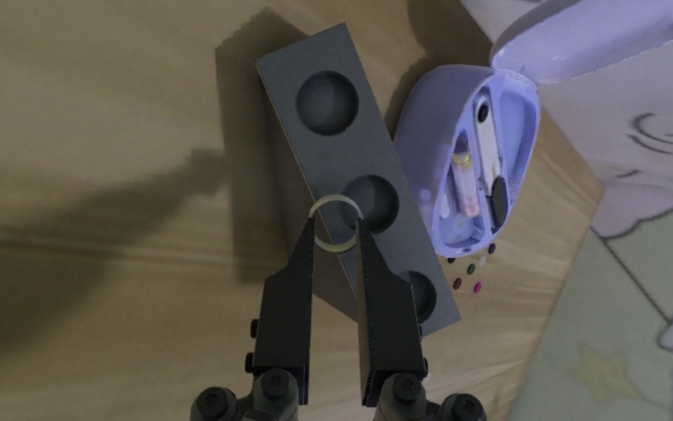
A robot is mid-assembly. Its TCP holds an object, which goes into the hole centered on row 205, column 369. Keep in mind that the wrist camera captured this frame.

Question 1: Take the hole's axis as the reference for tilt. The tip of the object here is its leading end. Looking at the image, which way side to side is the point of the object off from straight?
Right

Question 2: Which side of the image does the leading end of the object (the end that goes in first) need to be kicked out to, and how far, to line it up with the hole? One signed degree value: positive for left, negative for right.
4°

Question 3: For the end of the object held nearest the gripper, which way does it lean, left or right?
left

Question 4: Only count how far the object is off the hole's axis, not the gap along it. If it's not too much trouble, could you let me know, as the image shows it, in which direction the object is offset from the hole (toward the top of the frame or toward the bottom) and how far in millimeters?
Toward the bottom of the frame, 5 mm

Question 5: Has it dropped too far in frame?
Yes

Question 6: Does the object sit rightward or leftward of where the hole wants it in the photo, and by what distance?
Leftward, 14 mm

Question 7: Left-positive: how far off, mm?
14 mm
